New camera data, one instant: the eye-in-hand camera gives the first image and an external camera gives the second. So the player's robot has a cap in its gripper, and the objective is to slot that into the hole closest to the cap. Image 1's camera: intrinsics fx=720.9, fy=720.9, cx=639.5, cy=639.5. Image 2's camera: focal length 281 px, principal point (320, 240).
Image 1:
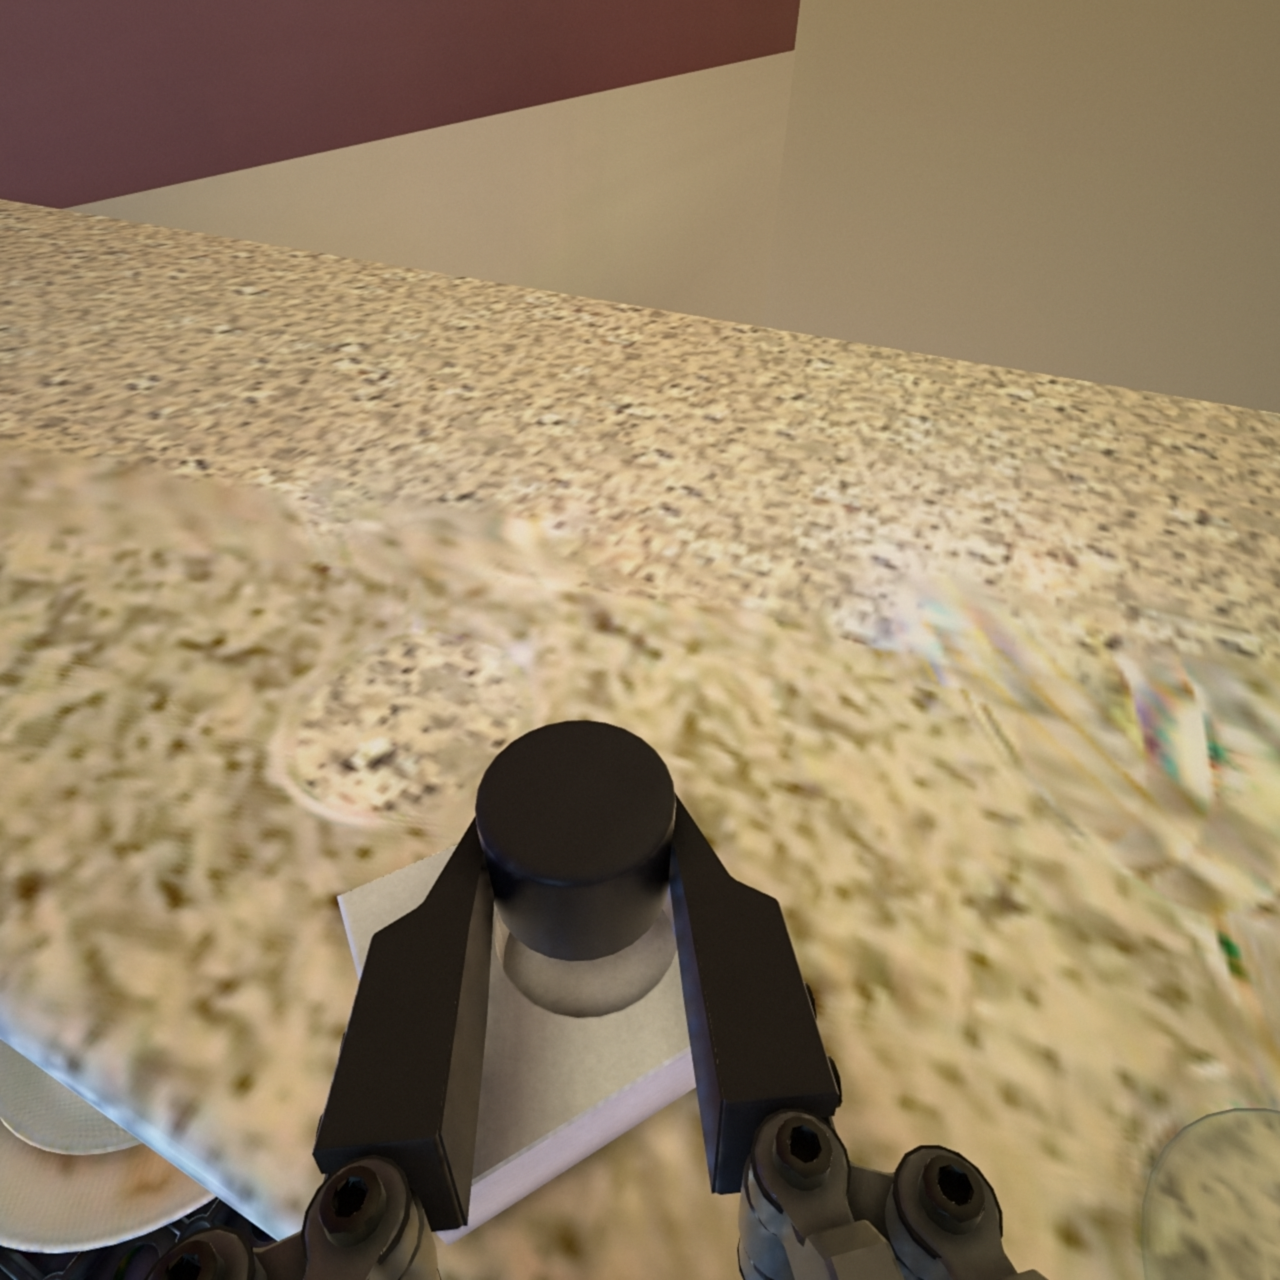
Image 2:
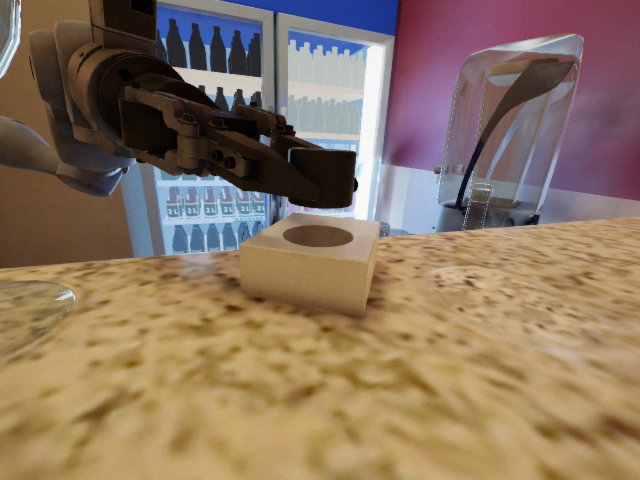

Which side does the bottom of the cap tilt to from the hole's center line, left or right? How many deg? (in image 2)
1° left

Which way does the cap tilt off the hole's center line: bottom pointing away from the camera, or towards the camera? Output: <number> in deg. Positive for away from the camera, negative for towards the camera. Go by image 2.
1

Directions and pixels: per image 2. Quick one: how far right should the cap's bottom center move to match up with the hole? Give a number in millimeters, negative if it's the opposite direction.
0
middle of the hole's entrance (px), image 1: (588, 919)
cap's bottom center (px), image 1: (581, 873)
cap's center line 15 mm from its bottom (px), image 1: (578, 824)
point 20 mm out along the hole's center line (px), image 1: (584, 864)
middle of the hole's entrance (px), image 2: (318, 234)
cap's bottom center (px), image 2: (320, 201)
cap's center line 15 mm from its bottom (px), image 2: (321, 169)
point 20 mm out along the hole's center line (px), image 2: (319, 195)
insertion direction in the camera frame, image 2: [-0.04, 0.95, 0.32]
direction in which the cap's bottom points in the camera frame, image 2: [-0.05, 0.94, 0.33]
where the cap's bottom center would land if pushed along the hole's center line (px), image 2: (318, 234)
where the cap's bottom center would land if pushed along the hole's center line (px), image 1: (585, 919)
